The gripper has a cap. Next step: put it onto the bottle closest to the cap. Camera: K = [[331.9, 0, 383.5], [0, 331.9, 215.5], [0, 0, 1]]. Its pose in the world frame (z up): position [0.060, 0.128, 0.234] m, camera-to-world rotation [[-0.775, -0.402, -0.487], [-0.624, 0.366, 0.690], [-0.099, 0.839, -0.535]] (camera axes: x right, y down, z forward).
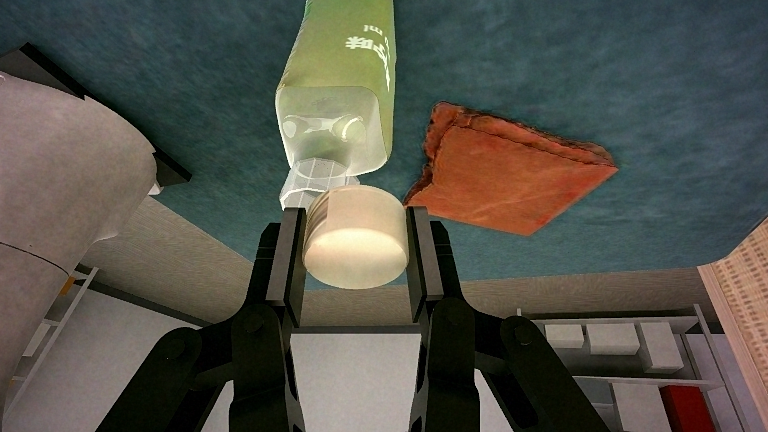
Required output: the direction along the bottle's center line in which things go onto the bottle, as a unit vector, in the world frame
[0.00, 0.00, -1.00]
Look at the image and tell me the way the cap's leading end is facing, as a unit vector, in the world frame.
[0.00, 0.21, -0.98]
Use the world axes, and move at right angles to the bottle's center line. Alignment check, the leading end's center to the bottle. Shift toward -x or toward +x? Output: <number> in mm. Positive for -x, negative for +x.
-8.3
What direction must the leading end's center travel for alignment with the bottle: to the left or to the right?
left
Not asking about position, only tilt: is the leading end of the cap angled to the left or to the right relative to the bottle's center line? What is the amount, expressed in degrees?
left, 5°
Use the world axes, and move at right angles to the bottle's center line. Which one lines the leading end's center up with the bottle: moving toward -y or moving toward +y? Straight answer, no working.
+y
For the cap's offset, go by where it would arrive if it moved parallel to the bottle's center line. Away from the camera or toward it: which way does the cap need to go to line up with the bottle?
away
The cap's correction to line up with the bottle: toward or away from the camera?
Away
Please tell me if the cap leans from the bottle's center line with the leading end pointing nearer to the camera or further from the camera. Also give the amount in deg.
further, 11°
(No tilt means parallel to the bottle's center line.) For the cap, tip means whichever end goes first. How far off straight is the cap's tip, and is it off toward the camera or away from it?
11°, away from the camera
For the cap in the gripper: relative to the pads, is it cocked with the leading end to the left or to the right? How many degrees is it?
right, 2°
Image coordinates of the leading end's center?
(357, 220)
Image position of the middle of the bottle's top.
(318, 210)
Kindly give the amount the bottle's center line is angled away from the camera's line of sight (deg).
59°
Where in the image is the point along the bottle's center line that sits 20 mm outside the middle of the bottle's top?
(308, 251)
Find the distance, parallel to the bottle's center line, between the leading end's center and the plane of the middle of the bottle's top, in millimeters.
10.1 mm
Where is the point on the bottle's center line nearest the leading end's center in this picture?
(313, 230)
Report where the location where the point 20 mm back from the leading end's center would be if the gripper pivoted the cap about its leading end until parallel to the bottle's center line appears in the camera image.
(349, 267)
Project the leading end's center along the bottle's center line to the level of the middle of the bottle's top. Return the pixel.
(360, 199)
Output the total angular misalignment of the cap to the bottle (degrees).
12°
